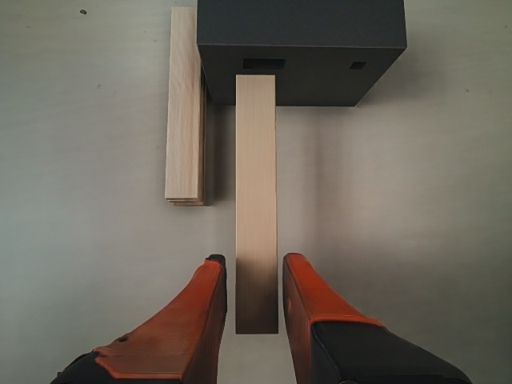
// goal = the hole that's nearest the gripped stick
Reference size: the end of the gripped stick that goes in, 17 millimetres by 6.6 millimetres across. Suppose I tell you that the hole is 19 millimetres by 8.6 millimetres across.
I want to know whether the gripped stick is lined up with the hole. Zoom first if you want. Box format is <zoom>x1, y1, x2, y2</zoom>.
<zoom>150, 30, 340, 220</zoom>
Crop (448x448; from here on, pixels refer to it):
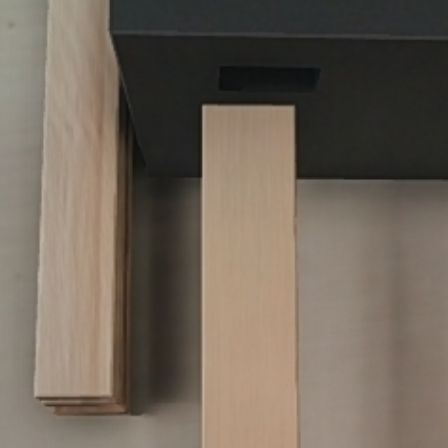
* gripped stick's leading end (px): (248,112)
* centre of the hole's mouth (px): (268,80)
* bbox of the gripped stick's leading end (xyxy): [201, 103, 295, 120]
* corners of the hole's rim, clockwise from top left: (218,66), (321,67), (315,92), (218,91)
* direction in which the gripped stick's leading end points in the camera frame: [0.00, -0.99, 0.11]
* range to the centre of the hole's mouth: 14.3 cm
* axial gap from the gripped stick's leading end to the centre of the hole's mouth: 7.4 mm
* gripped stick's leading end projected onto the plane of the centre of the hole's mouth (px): (248,75)
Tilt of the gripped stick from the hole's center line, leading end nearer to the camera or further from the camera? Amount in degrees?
nearer, 1°
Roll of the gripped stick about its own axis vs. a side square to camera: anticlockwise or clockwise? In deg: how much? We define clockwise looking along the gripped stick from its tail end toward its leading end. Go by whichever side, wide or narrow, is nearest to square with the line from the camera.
clockwise, 1°
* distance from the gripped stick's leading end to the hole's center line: 4.2 mm
